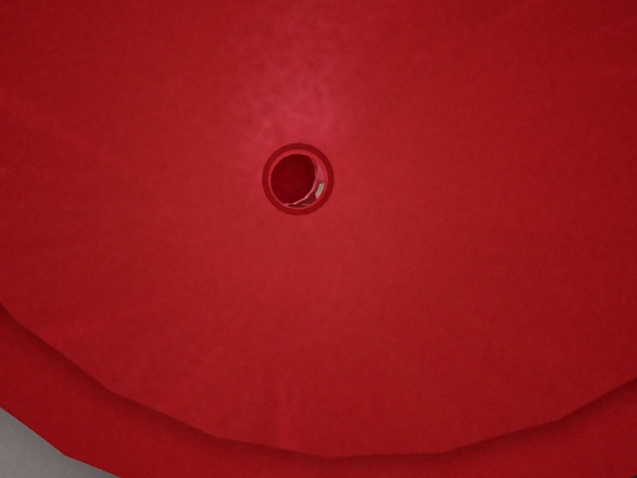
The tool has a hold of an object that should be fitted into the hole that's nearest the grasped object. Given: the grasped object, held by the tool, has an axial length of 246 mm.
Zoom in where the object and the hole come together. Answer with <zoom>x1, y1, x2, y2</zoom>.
<zoom>230, 120, 360, 250</zoom>
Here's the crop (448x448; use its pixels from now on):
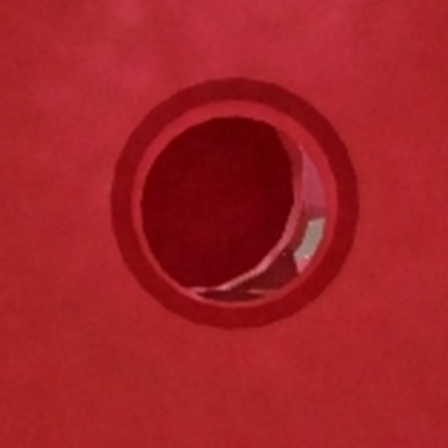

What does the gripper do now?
Shift the object 3.5 mm to the left and 2.6 mm toward the top of the picture. Then guide it straight in.

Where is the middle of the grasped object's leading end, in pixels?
[233, 209]

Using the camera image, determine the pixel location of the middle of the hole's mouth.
[196, 183]

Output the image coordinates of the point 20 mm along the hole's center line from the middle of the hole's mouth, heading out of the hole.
[198, 177]

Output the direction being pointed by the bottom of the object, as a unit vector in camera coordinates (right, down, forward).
[-0.04, -0.07, 1.00]

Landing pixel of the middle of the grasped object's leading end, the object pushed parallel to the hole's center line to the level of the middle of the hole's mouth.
[232, 210]
